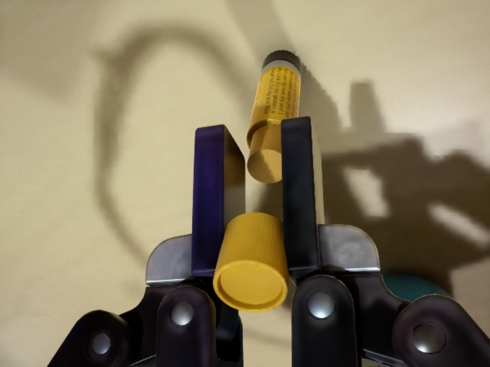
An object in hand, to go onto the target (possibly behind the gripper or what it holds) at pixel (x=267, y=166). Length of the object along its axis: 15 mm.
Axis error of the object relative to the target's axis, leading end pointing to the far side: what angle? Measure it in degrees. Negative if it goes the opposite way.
1
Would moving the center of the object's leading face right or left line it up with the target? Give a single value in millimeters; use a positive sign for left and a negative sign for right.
0
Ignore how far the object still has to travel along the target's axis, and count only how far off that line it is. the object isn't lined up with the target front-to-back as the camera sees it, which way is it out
forward, toward the camera
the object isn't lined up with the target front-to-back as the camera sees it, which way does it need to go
back, away from the camera
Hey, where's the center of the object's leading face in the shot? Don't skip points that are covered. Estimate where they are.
(258, 237)
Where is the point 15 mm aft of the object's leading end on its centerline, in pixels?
(250, 287)
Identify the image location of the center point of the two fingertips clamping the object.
(260, 140)
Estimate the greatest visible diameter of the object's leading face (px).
68 px
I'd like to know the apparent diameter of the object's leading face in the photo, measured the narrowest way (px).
50 px
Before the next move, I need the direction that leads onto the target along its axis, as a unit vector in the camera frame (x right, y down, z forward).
[0.12, -0.60, 0.79]
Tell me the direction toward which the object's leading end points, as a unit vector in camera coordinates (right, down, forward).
[0.13, -0.59, 0.80]
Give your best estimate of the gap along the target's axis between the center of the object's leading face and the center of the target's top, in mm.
31 mm
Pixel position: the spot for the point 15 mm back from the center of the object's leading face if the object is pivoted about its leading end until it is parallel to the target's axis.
(250, 288)
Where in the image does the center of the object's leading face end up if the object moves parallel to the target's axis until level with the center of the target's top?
(269, 159)
